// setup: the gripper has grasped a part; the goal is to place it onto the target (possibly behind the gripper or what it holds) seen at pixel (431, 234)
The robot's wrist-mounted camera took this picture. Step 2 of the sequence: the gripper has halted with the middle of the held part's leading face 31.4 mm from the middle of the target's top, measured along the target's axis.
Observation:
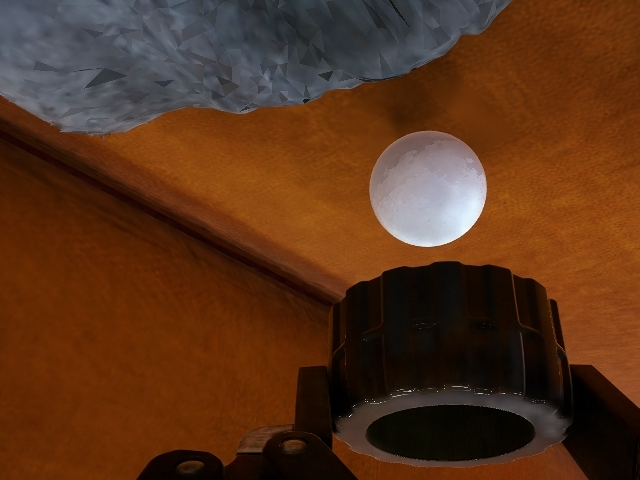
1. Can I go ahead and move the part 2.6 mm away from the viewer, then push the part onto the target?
Yes. It's already straight, so go ahead.
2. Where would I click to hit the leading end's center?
(439,321)
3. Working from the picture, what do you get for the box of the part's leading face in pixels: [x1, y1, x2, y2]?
[328, 258, 557, 368]
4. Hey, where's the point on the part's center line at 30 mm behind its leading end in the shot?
(448,429)
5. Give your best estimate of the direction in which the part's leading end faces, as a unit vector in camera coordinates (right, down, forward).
[0.05, -0.81, 0.59]
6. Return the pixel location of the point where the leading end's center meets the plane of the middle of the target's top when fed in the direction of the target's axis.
(431,229)
